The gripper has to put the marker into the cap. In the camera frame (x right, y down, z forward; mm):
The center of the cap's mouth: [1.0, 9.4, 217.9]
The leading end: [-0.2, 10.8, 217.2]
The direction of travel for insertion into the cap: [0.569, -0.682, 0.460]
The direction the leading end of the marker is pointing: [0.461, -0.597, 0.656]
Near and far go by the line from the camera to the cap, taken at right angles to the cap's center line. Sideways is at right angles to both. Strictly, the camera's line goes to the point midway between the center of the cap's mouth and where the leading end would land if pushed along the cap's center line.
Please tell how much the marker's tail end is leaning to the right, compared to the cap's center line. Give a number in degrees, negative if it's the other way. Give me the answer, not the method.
2
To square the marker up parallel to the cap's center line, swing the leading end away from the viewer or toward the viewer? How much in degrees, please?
Toward, 14 deg
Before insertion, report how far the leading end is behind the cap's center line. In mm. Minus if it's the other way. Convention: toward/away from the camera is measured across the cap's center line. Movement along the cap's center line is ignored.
0.2
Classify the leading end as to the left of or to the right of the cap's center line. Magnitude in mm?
0.0 mm
